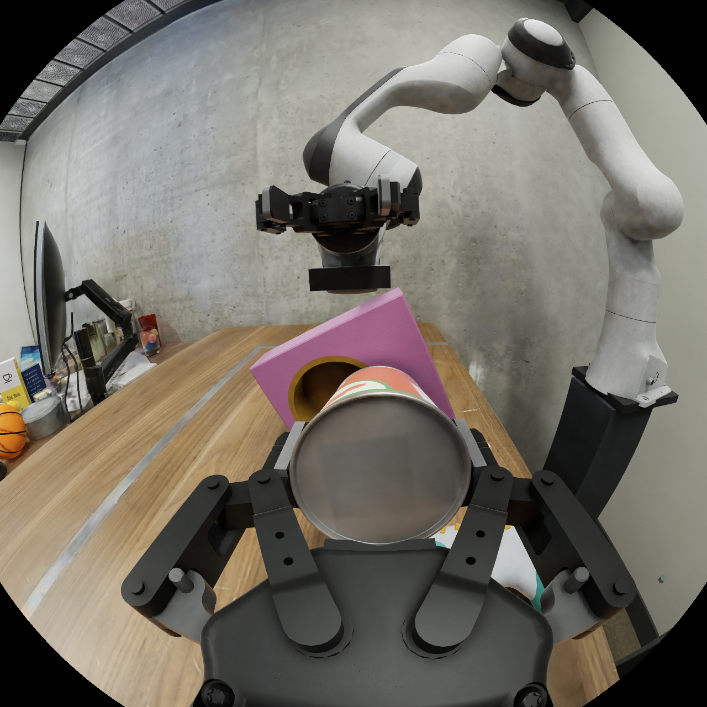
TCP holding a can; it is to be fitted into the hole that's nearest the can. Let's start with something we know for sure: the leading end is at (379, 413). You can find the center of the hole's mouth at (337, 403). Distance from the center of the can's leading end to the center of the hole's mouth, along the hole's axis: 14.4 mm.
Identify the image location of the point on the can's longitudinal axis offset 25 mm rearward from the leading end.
(379, 423)

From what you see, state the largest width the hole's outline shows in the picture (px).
90

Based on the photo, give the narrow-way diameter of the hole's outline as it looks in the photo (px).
77

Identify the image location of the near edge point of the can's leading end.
(385, 365)

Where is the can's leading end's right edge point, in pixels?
(426, 417)

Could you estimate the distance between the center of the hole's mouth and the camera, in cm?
21.5 cm

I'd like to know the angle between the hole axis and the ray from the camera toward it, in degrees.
30.6

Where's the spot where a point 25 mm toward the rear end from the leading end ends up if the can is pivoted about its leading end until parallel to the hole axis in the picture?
(379, 434)

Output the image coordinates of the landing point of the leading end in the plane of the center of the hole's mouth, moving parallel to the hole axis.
(378, 402)

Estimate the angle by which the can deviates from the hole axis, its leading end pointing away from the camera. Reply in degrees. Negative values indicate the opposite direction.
17.2

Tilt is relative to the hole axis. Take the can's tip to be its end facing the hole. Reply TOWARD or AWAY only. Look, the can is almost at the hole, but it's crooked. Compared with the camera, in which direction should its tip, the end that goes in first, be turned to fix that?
TOWARD

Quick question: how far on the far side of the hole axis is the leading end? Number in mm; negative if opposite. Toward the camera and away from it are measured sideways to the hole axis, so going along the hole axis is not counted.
-4.2

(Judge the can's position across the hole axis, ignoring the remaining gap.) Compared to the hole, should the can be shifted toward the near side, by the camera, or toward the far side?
Toward the far side, 4.2 mm.

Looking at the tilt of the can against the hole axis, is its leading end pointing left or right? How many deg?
2.4° right

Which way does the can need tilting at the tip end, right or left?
Left
